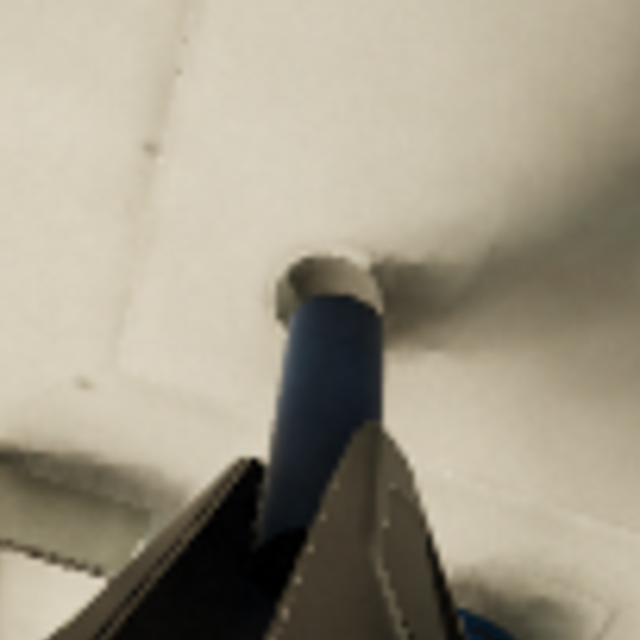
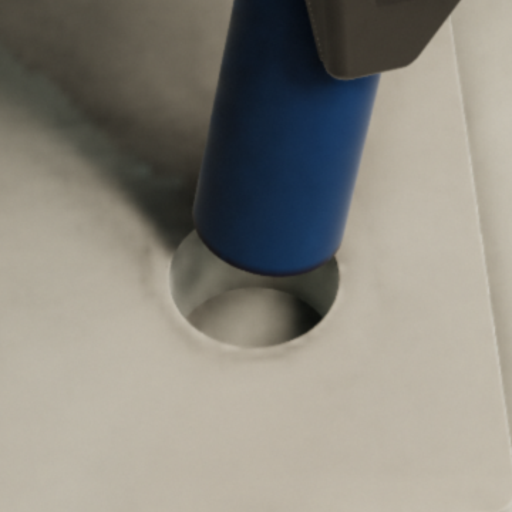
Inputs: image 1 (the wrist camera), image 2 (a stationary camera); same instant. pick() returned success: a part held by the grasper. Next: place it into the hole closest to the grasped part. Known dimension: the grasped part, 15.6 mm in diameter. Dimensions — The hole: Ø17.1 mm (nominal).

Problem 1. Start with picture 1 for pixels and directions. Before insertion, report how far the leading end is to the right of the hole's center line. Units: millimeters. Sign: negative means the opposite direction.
3
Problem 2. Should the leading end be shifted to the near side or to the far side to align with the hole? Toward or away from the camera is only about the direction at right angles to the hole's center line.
Near side
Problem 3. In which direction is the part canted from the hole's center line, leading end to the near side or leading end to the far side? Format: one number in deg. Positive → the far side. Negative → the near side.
-9
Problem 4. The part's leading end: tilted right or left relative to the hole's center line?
Left
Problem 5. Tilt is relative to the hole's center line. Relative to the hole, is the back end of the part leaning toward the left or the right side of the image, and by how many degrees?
Toward the right side, 6 degrees
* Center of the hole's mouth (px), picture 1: (327, 304)
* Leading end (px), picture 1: (336, 332)
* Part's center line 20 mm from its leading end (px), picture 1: (329, 414)
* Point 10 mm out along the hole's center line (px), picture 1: (319, 330)
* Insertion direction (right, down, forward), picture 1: [0.06, -0.49, 0.87]
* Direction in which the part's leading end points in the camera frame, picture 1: [0.00, -0.64, 0.77]
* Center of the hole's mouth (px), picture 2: (254, 277)
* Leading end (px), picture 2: (267, 224)
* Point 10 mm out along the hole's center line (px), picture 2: (253, 218)
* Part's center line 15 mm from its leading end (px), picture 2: (290, 120)
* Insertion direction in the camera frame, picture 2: [-0.02, 0.60, 0.80]
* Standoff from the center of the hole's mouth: 5 mm
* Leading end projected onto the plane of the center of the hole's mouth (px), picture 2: (267, 254)
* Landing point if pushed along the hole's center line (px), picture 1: (340, 318)
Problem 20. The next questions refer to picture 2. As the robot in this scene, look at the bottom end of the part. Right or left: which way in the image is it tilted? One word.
left
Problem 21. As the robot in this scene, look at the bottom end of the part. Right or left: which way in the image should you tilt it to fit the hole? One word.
right
